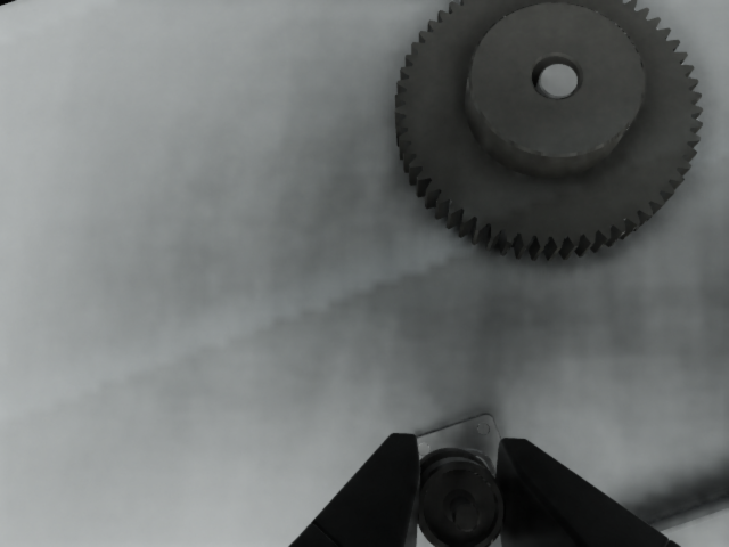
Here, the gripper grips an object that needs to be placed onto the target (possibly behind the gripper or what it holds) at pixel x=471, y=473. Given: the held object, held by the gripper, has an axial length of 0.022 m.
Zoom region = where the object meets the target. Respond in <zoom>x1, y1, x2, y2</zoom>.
<zoom>370, 387, 530, 547</zoom>
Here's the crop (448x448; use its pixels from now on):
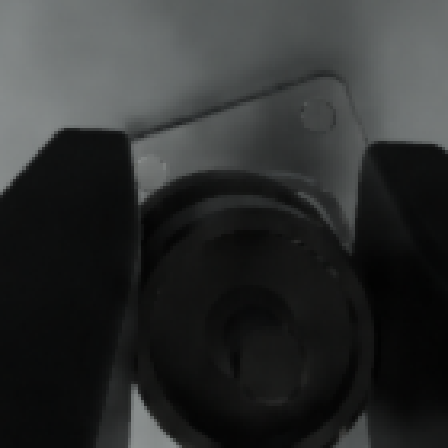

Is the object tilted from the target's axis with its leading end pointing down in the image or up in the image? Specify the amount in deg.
up, 5°

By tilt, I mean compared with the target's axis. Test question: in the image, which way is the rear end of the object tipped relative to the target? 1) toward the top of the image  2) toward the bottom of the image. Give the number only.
2

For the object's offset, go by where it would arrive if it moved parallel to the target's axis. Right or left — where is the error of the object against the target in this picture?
Left

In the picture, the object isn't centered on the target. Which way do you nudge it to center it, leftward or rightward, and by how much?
Rightward, 4 mm

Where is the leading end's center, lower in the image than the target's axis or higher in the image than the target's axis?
lower

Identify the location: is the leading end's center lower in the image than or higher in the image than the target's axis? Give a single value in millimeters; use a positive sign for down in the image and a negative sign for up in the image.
3

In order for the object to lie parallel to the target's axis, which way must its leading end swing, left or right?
right

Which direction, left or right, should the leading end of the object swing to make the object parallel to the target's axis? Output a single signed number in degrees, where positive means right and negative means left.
3
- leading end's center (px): (225, 292)
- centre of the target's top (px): (284, 241)
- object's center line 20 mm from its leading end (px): (266, 358)
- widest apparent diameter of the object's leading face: 253 px
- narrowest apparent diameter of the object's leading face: 241 px
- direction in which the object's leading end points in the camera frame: [0.03, 0.16, 0.99]

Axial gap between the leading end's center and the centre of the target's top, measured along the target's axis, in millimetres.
Unclear from nearly end-on: about 0 to 6 mm. A look from the side would help.
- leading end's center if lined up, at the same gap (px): (285, 241)
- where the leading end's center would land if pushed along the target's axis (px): (224, 291)
